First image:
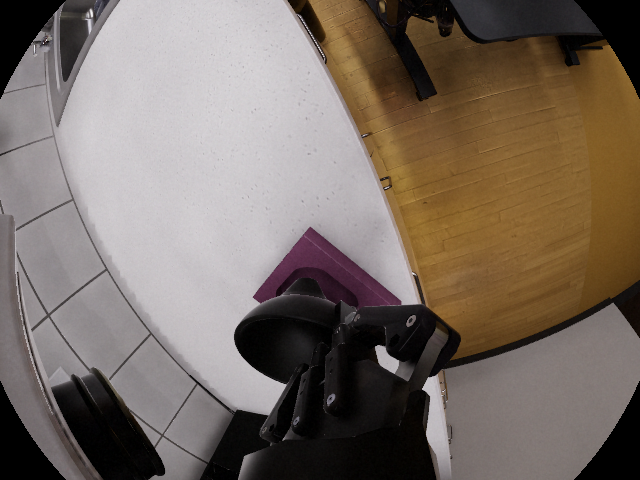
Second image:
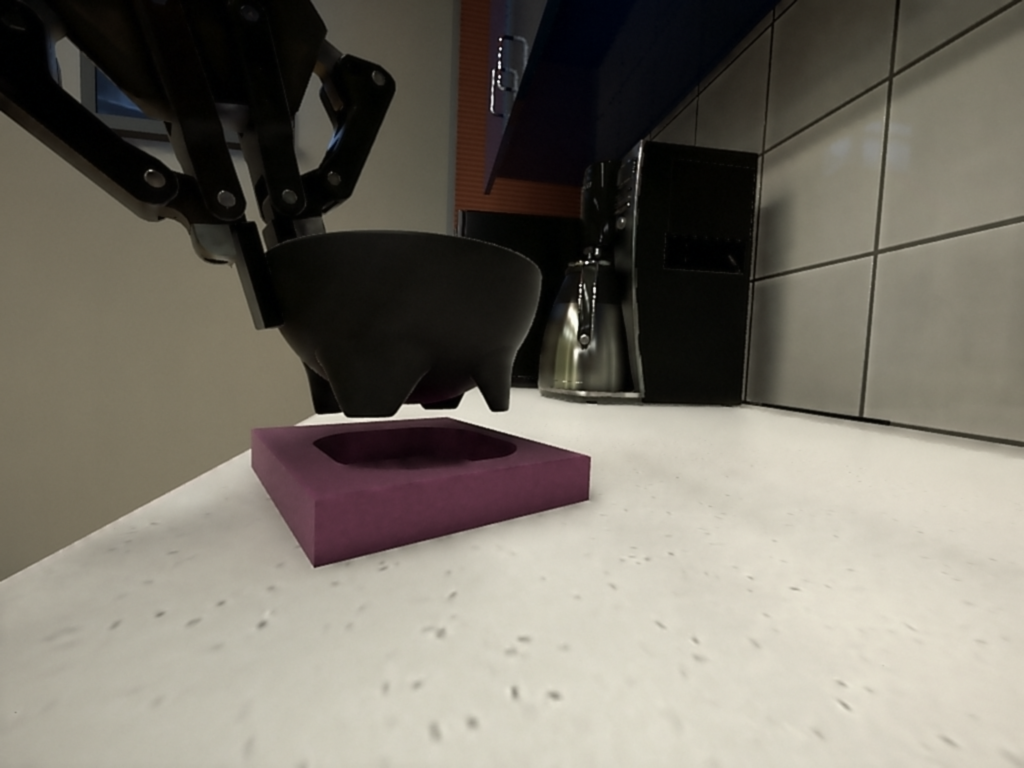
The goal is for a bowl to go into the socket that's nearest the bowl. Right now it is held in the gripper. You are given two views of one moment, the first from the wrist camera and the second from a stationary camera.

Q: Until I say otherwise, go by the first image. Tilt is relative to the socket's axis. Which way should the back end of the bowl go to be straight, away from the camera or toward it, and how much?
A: Toward the camera, 3 degrees.

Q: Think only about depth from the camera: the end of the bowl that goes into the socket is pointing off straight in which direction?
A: Toward the camera

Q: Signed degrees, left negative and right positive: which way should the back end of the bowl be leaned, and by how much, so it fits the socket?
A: -6°

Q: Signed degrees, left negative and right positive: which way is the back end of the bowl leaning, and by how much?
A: +6°

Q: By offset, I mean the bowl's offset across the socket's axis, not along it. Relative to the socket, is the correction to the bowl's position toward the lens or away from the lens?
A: Away from the lens
